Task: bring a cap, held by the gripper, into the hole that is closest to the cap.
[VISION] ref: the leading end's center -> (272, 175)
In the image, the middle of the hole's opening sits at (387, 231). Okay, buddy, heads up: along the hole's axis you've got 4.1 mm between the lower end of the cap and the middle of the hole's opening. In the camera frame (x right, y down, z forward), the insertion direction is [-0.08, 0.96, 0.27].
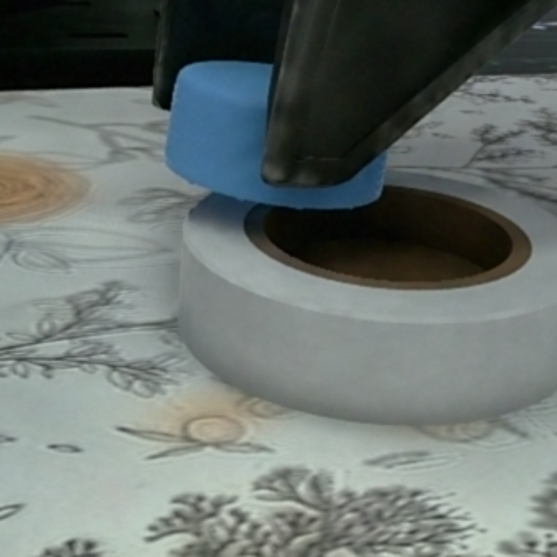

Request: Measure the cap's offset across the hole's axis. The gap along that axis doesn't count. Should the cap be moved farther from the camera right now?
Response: No

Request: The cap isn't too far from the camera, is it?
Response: Yes, it is.

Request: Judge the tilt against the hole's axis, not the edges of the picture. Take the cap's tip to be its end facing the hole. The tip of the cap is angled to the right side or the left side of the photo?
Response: It is angled to the left side.

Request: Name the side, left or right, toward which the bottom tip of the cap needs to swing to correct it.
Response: right

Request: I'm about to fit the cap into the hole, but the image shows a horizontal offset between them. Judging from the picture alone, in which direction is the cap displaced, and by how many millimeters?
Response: Left, 17.3 mm.

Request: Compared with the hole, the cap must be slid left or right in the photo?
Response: Right

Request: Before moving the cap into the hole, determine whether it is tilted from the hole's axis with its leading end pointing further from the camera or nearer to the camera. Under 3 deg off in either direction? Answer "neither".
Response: Nearer

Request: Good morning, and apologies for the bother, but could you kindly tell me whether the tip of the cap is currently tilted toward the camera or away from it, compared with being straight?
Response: Toward
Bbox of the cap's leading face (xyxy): [163, 144, 380, 210]
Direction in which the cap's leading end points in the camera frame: [-0.17, 0.96, 0.20]
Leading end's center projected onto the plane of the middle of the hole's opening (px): (271, 201)
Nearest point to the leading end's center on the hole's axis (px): (390, 204)
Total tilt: 7 deg
